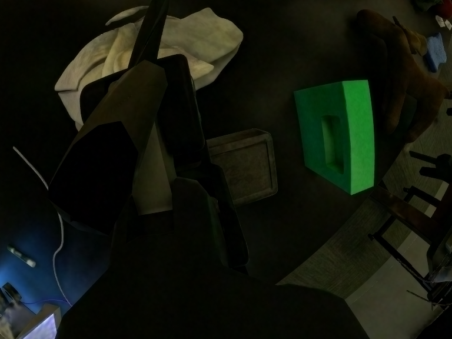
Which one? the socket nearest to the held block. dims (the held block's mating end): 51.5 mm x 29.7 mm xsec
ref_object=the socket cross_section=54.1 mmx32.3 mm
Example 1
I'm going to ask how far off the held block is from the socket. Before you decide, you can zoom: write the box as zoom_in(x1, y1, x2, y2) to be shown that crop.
zoom_in(230, 60, 400, 230)
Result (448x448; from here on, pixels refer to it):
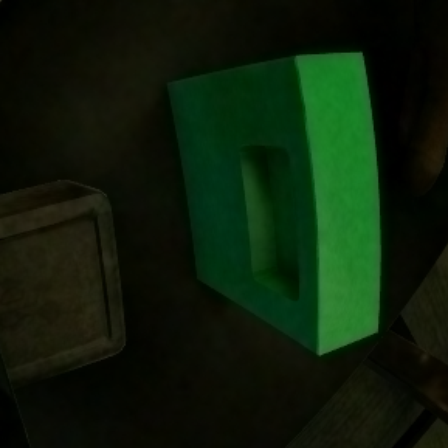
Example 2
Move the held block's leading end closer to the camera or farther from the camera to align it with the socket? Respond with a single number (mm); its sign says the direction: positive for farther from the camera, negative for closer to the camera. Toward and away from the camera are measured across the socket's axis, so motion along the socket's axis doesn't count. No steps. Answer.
+5.8
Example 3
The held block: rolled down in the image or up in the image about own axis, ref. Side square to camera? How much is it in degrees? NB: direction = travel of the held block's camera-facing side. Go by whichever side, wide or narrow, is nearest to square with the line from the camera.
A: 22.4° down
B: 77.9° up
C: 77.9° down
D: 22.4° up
A
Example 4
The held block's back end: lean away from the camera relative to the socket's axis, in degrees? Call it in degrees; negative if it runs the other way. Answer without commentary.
-8.9
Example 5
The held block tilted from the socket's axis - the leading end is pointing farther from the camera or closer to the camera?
farther
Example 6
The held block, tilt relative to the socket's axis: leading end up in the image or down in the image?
up
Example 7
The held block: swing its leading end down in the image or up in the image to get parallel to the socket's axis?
down
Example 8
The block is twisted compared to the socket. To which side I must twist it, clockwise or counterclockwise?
Counterclockwise
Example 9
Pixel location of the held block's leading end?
[102, 261]
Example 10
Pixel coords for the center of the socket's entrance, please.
[270, 220]
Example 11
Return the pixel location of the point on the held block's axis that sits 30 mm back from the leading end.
[12, 287]
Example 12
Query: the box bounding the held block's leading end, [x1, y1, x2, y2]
[73, 180, 131, 346]
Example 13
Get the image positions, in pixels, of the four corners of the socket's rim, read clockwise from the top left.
[237, 143], [288, 146], [299, 304], [252, 279]
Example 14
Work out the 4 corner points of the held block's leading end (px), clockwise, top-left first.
[73, 180], [114, 193], [131, 346], [93, 313]
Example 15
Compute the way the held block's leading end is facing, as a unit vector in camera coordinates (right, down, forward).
[0.95, -0.27, 0.16]
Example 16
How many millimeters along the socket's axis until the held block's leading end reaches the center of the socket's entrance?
66.4 mm
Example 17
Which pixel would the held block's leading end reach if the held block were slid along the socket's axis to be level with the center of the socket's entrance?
[278, 218]
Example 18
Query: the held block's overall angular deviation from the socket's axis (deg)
9.2°
